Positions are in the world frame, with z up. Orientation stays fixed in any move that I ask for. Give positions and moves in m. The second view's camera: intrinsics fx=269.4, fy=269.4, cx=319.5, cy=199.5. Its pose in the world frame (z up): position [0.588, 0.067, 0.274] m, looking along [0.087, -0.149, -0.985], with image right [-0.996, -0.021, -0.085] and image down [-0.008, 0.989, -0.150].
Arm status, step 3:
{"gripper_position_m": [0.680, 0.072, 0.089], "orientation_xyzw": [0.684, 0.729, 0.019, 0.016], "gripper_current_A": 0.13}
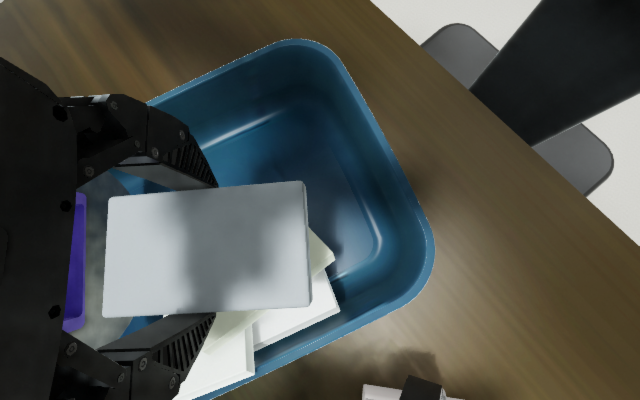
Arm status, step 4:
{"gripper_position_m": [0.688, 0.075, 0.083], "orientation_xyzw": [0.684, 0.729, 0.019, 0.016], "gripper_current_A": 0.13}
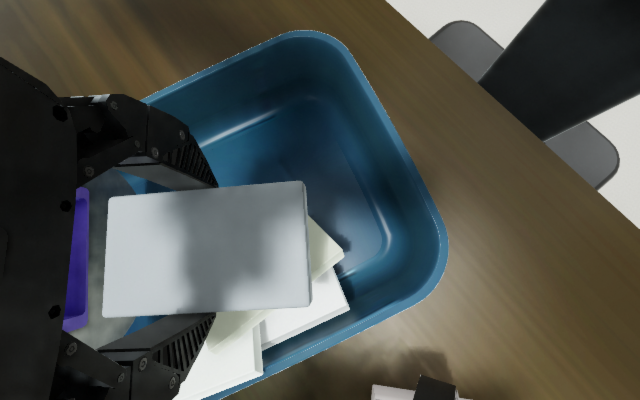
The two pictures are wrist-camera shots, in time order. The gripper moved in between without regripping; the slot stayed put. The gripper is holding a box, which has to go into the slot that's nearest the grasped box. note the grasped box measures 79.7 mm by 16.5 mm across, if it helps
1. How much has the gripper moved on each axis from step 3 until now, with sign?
[0.008, 0.003, -0.006]

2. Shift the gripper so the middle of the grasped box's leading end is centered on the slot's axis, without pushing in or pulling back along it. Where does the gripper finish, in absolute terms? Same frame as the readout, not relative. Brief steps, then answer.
Now at [0.688, 0.075, 0.083]
Move by [0.000, -0.003, 0.005]
x: 0.688 + 0.000 = 0.688
y: 0.075 - 0.003 = 0.072
z: 0.083 + 0.005 = 0.088
So: [0.688, 0.072, 0.088]

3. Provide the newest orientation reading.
[0.684, 0.729, 0.019, 0.016]
